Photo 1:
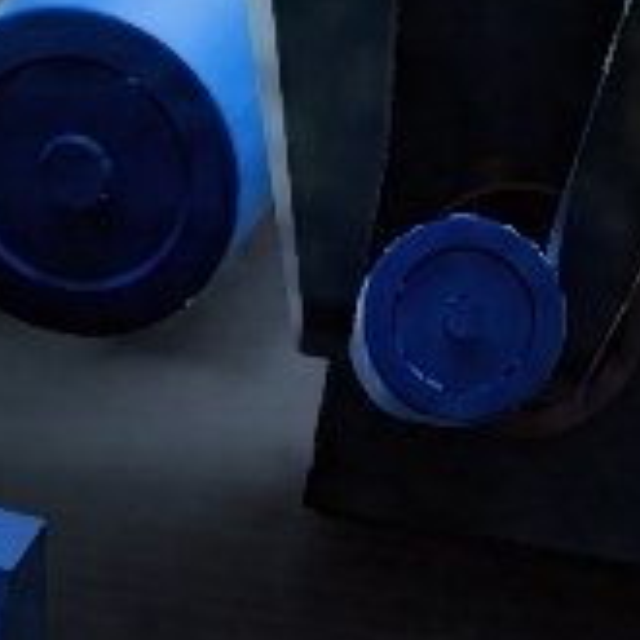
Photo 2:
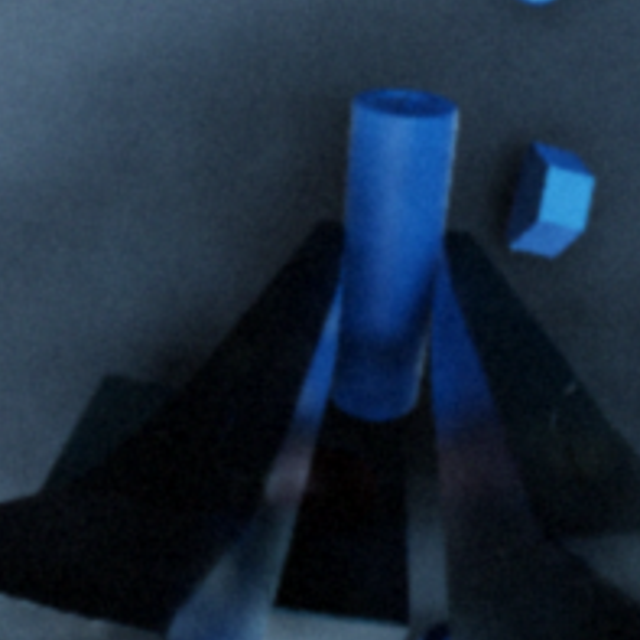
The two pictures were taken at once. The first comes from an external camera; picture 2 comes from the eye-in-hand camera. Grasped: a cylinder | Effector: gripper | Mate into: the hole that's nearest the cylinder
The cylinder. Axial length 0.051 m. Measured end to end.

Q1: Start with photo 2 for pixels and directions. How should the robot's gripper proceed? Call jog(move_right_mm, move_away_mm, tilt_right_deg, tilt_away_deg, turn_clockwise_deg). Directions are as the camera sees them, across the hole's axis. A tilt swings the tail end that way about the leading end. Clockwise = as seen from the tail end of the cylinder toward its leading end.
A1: jog(-4.8, -5.0, 4, 2, 0)
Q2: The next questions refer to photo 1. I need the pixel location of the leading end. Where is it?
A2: (437, 336)
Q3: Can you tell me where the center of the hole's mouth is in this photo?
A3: (515, 297)
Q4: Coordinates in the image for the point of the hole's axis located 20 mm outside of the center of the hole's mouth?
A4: (510, 293)
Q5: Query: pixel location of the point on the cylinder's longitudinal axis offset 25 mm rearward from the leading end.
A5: (450, 329)
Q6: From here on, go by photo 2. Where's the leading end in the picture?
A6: (372, 397)
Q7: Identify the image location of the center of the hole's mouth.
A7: (324, 483)
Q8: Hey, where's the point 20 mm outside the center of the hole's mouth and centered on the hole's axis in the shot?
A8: (342, 396)
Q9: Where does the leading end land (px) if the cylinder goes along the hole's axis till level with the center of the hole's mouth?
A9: (355, 470)
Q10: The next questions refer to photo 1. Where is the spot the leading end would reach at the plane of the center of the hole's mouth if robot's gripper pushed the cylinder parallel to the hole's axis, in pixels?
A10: (445, 338)
